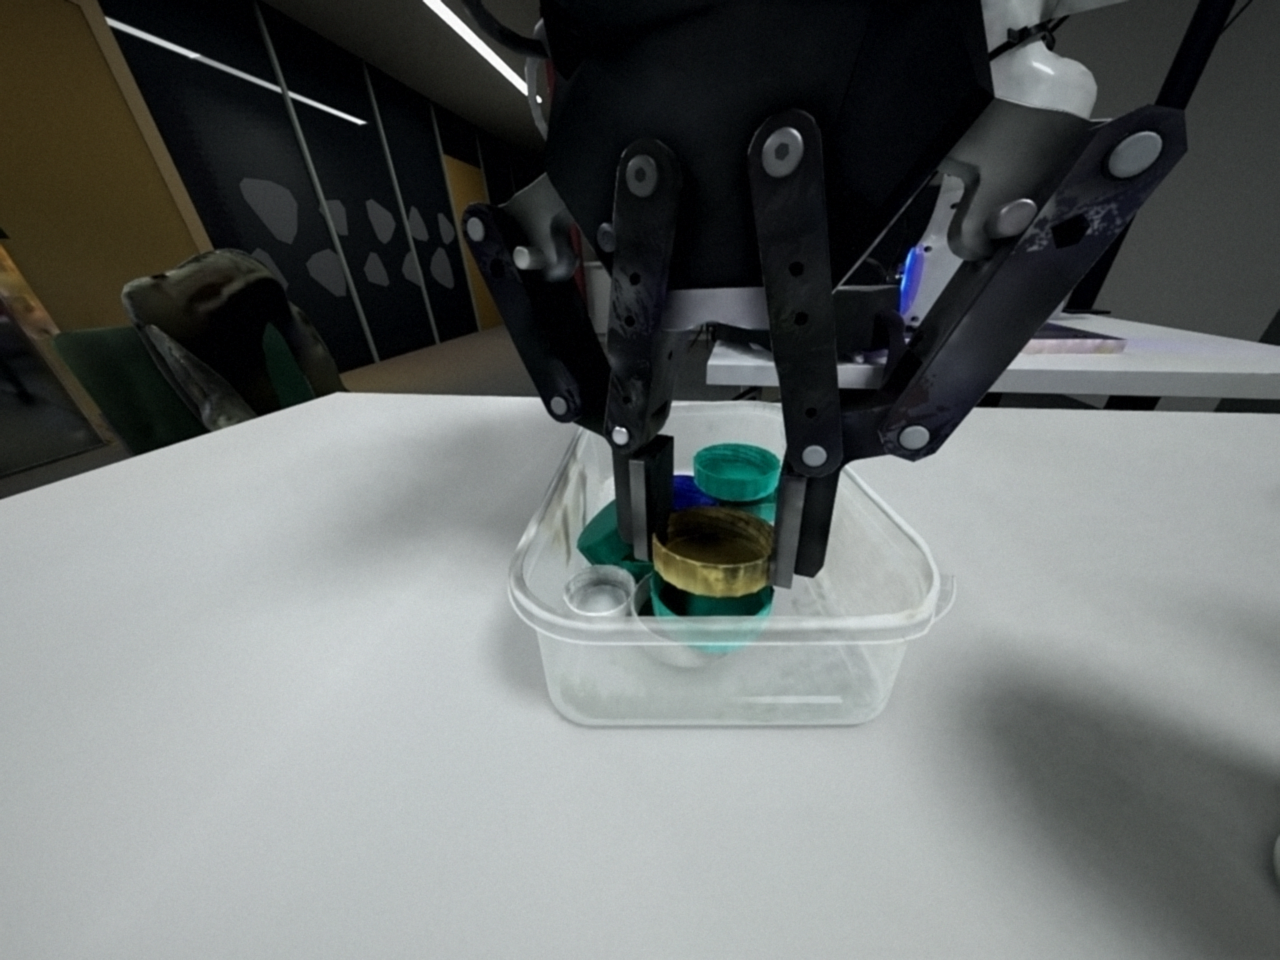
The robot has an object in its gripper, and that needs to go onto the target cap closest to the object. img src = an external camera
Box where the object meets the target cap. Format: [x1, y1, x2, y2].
[610, 460, 850, 700]
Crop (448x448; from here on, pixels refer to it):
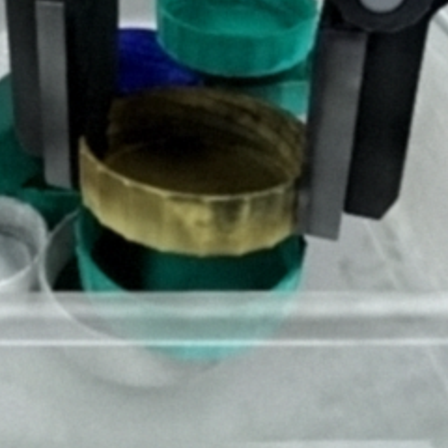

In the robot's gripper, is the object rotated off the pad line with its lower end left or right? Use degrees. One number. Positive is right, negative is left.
0

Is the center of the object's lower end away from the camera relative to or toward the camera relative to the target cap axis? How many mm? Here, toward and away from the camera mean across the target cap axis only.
Toward, 0.1 mm

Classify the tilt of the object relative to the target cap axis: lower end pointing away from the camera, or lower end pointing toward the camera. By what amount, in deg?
Toward, 7°

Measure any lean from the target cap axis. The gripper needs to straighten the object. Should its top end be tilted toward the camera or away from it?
toward

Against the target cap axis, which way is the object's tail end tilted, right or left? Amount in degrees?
Right, 1°

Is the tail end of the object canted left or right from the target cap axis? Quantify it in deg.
Right, 1°

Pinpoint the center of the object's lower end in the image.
(191, 190)

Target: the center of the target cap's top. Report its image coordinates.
(189, 226)

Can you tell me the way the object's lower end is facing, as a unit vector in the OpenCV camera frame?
[0.01, 0.94, 0.35]

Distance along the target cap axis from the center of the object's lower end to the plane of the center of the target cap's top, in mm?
8.3 mm

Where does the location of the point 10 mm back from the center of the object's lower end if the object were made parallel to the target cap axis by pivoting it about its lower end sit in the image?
(193, 143)

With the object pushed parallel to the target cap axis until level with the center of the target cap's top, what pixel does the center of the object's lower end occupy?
(189, 226)
